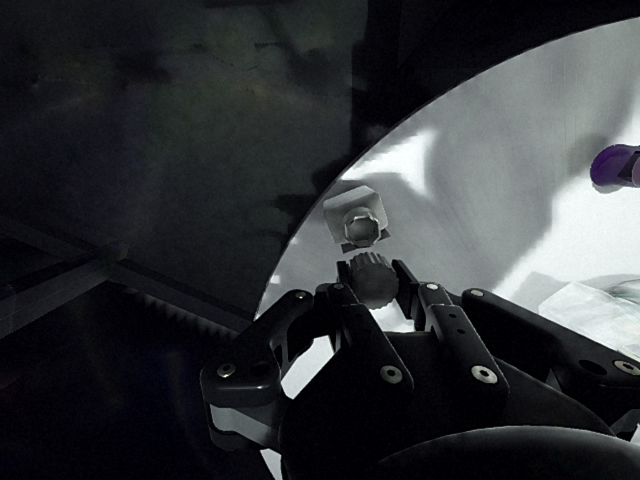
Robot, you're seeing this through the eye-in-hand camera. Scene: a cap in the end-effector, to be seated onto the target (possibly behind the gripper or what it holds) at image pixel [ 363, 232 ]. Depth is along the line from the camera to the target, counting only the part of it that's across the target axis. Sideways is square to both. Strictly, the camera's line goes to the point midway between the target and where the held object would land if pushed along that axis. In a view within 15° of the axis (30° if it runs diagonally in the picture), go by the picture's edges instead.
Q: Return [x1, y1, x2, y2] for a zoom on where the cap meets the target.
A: [320, 210, 470, 360]
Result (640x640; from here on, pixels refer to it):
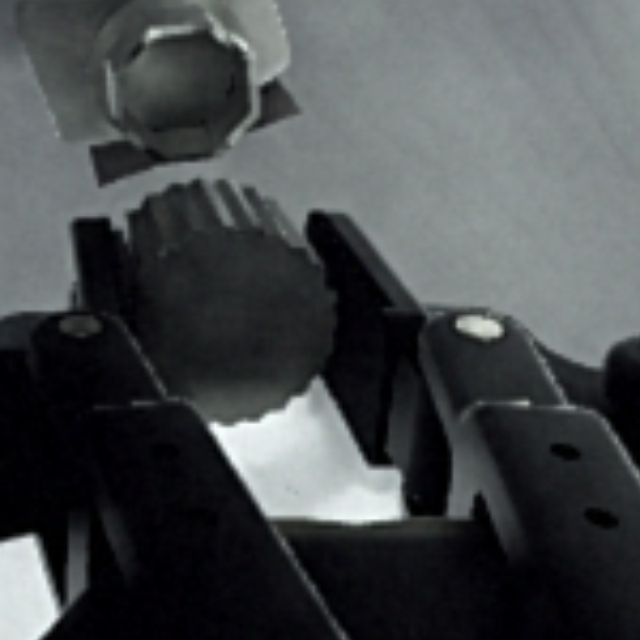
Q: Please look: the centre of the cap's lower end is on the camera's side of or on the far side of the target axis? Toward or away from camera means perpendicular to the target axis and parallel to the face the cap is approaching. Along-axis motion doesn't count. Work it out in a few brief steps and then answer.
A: Leading end at [202, 274], target at [186, 95]
Gap along the axis ≈ 30.3 mm
Pushed straight on, it lands at [174, 203]
Its miss has a component of 92.4 px away from the camera
Scale that way ≈ 5.14 px/mm
Offset = 92.4 / 5.14 = 18.0 mm
Final answer: Far side
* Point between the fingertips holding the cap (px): [203, 267]
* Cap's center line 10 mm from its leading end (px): [214, 303]
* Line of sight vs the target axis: 19°
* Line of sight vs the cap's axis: 27°
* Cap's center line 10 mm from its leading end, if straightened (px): [214, 303]
